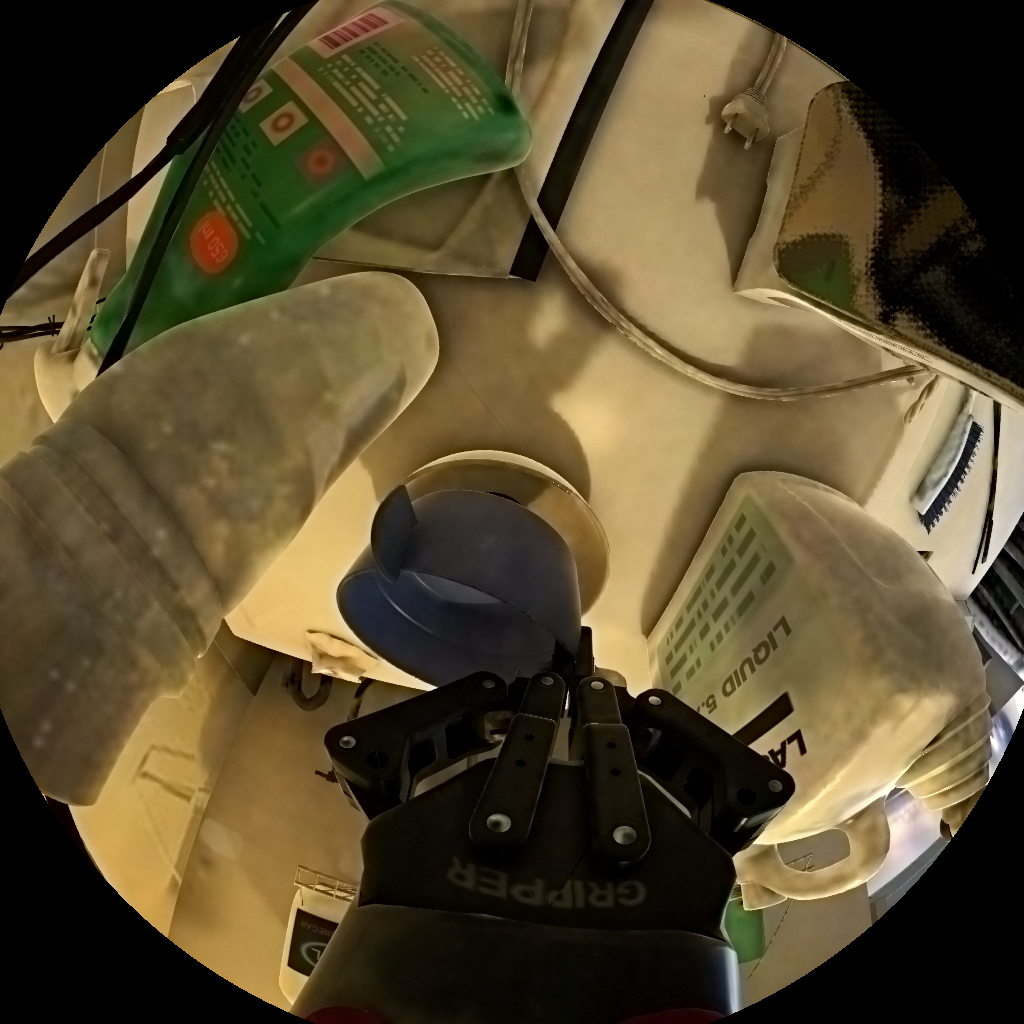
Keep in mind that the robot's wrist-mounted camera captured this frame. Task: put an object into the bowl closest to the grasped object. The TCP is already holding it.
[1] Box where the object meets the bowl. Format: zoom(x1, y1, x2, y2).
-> zoom(190, 290, 650, 750)
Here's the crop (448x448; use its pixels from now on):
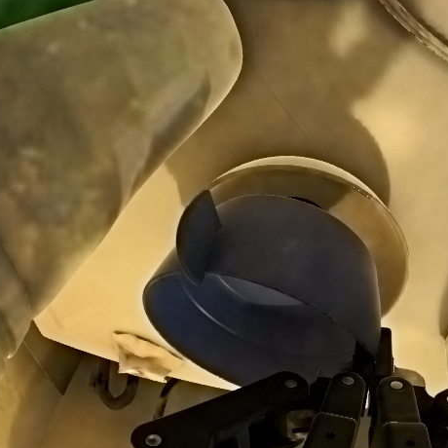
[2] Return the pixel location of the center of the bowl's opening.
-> (289, 273)
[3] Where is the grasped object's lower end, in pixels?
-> (285, 264)
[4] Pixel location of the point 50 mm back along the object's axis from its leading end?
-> (253, 348)
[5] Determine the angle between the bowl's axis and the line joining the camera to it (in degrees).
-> 45 deg
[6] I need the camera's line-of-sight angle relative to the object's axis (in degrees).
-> 52 deg
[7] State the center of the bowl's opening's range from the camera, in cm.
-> 21.6 cm
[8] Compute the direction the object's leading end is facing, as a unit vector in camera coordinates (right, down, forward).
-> [0.23, -0.64, 0.73]
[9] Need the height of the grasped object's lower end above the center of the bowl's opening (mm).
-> 15.0 mm
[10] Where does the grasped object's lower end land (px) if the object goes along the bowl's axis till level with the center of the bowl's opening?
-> (288, 246)
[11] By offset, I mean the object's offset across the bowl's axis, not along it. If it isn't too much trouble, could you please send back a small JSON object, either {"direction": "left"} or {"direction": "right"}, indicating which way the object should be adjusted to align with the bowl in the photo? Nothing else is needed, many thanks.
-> {"direction": "right"}
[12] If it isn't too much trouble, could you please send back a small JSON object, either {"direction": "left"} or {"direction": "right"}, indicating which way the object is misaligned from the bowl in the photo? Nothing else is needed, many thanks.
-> {"direction": "left"}
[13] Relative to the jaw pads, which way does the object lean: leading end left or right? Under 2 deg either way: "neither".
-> Right
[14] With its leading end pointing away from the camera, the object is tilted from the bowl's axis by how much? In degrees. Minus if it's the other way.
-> -7
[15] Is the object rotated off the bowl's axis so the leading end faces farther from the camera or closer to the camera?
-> Closer
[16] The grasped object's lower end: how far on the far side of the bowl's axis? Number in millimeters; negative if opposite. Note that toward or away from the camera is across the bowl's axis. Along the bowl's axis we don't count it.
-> -20.8
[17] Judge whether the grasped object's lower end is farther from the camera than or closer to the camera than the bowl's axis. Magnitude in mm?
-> Closer, 20.8 mm
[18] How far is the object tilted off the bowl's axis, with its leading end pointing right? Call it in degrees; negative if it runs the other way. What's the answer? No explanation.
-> 9
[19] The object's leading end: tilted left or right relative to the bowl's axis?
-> Right
